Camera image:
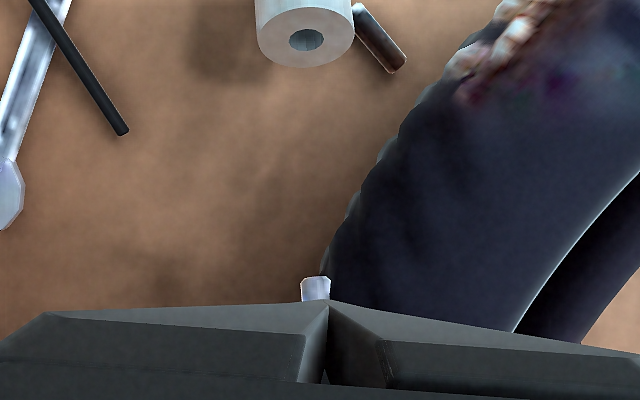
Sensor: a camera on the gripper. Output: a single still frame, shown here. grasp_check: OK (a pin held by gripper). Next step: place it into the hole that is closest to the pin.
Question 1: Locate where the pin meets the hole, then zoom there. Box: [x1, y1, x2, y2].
[130, 0, 520, 390]
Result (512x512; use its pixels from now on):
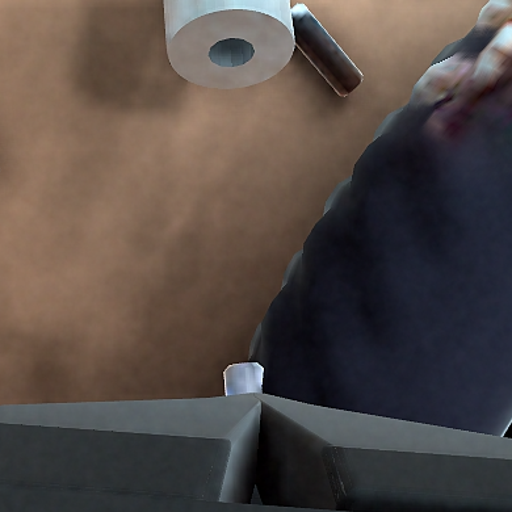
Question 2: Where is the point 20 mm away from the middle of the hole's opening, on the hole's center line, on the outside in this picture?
(240, 141)
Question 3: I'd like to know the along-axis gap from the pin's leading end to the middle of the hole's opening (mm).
61.8
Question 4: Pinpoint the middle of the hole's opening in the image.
(231, 53)
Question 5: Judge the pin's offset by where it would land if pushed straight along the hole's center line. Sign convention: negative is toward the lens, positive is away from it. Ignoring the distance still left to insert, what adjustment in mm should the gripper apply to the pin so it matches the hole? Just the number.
-8.6
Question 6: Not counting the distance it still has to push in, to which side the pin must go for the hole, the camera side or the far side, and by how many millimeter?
To the camera side, 8.6 mm.
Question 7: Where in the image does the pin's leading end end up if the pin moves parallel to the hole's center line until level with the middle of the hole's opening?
(217, 79)
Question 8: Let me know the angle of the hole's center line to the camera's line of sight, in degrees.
54.1
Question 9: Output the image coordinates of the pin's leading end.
(243, 364)
